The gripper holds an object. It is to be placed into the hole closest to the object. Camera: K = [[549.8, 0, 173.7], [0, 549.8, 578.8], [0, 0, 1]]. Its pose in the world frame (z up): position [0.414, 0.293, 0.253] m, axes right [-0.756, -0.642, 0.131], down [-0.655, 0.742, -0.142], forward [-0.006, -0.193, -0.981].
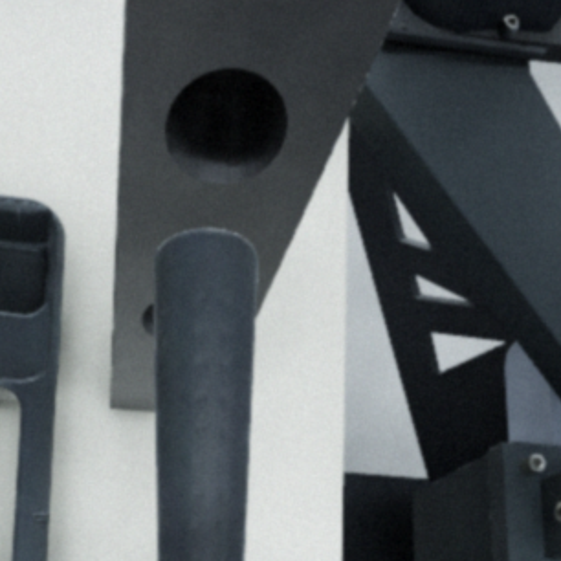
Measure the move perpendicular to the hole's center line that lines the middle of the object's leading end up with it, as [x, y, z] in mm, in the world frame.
[-3.9, -3.2, -1.9]

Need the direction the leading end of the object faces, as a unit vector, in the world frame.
[0.64, -0.75, 0.17]

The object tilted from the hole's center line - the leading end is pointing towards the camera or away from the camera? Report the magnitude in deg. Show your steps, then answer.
If it were straight, the object would be seen about 51° from end-on
It's seen about 61° from end-on
Its rear end leans 61 - 51 = 10° away from the camera, so its leading end points towards the camera
Answer: Towards, 10 deg

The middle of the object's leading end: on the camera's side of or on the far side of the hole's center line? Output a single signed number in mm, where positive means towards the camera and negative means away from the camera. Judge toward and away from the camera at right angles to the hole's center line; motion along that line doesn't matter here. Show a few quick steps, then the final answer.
Leading end at (205, 255), hole at (225, 133)
Gap along the axis ≈ 32.9 mm
Pushed straight in, it lands at (205, 122)
Its miss has a component of 12.3 px towards the camera
Scale that way ≈ 4.24 px/mm
Offset = 12.3 / 4.24 = 2.9 mm
Answer: 2.9

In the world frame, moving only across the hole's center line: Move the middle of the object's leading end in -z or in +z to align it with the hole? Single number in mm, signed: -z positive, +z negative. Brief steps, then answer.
Move right ≈ 4.6 mm, along [-0.75, -0.63, 0.21]
Move away from the camera ≈ 2.9 mm, along [-0.16, -0.13, -0.98]
z: 4.6 × 0.21 + 2.9 × -0.98 = -1.9 mm
Answer: 1.9

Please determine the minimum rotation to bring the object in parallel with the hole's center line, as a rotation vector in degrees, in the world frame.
[8, 6, -1]

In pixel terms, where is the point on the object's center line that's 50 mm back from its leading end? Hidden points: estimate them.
(201, 489)

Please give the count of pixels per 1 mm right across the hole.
4.4

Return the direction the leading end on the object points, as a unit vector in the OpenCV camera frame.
[0.02, -1.00, -0.03]
